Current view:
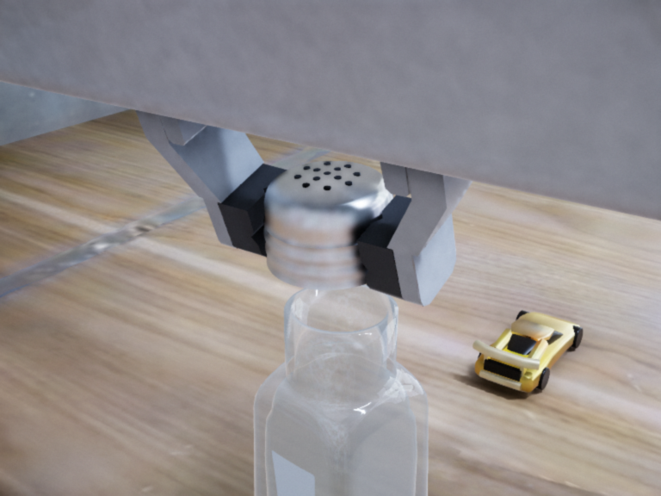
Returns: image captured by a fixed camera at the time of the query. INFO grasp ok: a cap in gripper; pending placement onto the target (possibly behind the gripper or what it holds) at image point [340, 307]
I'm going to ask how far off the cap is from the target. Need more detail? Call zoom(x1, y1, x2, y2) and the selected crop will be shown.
zoom(200, 130, 510, 440)
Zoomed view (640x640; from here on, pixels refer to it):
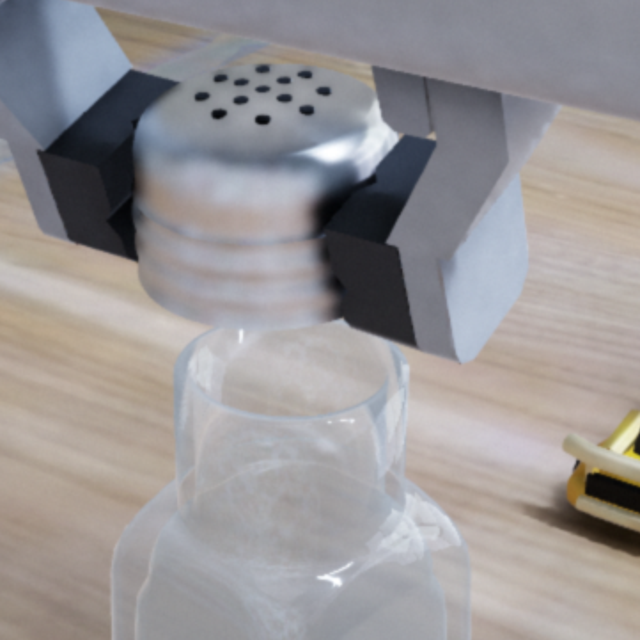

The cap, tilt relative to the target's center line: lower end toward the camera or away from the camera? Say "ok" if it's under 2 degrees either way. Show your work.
If it were straight, the cap would be seen about 65° from end-on
It's seen about 61° from end-on
Its top leans 65 - 61 = 4° toward the camera, so its lower end points away from the camera
=> Away

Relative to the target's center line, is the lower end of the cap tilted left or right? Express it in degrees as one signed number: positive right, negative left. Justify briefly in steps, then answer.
Lower end at [271, 259]
20 mm back along its center line: [263, 108]
If it were straight, that would be at [270, 103]
The difference has a component of 6.7 px left
At about 8.6 px/mm, that's 6.7 / 8.6 = 0.8 mm
Its top leans asin(0.8 / 20) = 2° that way, so its lower end points right
=> 2

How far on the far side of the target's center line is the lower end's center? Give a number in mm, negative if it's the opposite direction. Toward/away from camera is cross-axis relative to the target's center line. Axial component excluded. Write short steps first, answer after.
Lower end at [271, 259], target at [290, 367]
Gap along the axis ≈ 16.6 mm
Pushed straight on, it lands at [272, 379]
Its miss has a component of 12.4 px toward the camera
Scale that way ≈ 3.85 px/mm
Offset = 12.4 / 3.85 = 3.2 mm
=> -3.2
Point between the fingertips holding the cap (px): [278, 271]
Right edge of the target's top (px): [409, 366]
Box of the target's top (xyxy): [173, 313, 408, 427]
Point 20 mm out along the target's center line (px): [289, 223]
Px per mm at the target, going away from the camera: 3.8
